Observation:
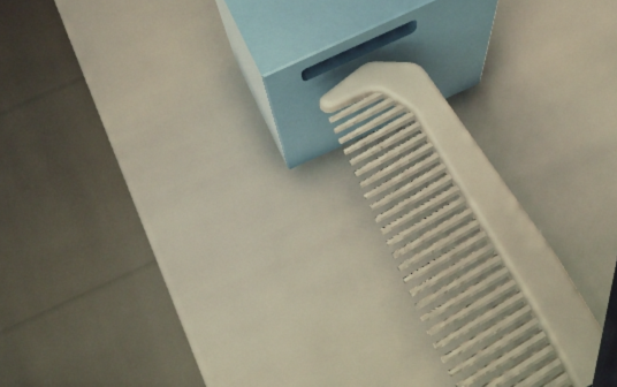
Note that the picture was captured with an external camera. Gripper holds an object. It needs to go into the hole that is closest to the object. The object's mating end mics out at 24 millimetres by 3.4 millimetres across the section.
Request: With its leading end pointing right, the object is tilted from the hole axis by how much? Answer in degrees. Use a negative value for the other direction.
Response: 0
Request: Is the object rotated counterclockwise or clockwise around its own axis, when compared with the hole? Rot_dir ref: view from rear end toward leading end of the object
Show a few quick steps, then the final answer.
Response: Across its leading end, its midline runs from (344, 73) to (384, 59)
Matched to the hole, that would run from (344, 75) to (384, 57)
So it's rolled about 6° clockwise
Final answer: clockwise
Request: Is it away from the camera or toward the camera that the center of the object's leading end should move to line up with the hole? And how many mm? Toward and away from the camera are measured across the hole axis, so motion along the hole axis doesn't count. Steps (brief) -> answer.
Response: Leading end at (364, 66), hole at (359, 50)
Gap along the axis ≈ 2.4 mm
Pushed straight in, it lands at (359, 57)
Its miss has a component of 5.7 px away from the camera
Scale that way ≈ 2.1 px/mm
Offset = 5.7 / 2.1 = 2.7 mm
Final answer: 2.7 mm toward
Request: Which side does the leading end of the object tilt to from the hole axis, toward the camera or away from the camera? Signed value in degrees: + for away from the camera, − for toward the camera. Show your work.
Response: If it were straight, the object would be seen about 65° from end-on
It's seen about 60° from end-on
Its rear end leans 65 - 60 = 5° toward the camera, so its leading end points away from the camera
Final answer: +5
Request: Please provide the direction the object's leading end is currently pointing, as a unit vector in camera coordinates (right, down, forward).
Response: [-0.37, -0.81, 0.46]
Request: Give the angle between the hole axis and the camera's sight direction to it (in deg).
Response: 64
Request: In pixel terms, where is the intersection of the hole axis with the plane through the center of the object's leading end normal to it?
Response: (364, 59)
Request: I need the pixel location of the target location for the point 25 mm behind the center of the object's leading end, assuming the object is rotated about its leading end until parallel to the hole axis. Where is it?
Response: (420, 168)
